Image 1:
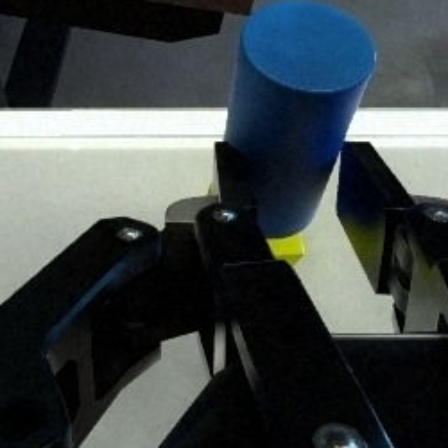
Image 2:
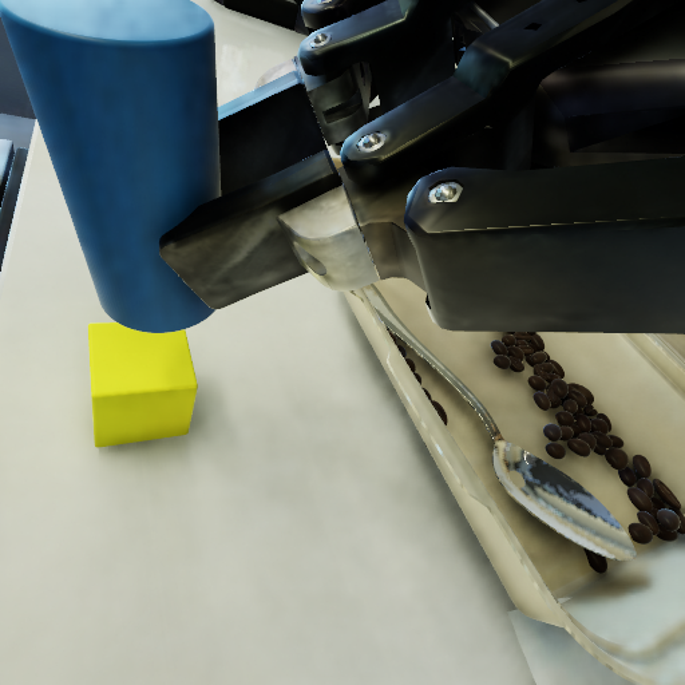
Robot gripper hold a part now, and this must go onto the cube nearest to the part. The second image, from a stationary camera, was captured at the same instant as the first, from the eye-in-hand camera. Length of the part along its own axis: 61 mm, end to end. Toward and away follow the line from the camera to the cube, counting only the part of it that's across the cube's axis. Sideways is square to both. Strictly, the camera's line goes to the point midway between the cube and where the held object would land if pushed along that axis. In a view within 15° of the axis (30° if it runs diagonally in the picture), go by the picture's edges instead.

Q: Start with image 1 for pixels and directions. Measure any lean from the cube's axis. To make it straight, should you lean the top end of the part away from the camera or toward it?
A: toward
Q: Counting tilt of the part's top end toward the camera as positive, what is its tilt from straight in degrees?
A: -8°
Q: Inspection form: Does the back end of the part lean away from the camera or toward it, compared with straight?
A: The back end leans 8° away from the camera.
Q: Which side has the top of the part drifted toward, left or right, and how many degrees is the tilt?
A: Left, 6°
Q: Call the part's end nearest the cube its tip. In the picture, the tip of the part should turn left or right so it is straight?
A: left
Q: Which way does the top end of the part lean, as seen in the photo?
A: Left
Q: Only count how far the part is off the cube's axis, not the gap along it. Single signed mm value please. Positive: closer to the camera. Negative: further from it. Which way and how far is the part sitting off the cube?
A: 5.2
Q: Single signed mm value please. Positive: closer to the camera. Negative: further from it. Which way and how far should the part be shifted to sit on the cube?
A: -5.2
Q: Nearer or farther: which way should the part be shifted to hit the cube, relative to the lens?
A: Farther
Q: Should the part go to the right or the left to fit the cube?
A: It should go to the right.
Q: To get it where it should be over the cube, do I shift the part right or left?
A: right
